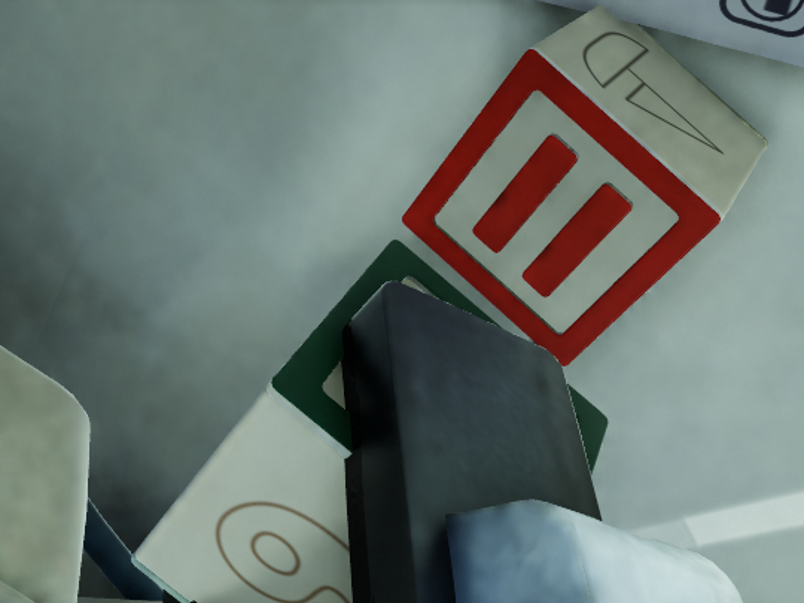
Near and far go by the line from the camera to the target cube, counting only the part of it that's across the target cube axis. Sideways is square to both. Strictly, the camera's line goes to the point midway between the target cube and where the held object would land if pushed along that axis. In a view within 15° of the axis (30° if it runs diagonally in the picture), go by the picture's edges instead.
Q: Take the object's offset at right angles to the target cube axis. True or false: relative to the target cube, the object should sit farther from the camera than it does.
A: False
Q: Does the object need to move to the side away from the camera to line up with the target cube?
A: No
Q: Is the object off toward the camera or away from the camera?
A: away from the camera
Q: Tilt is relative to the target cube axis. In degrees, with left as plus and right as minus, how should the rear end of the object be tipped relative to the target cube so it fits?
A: +5.7°
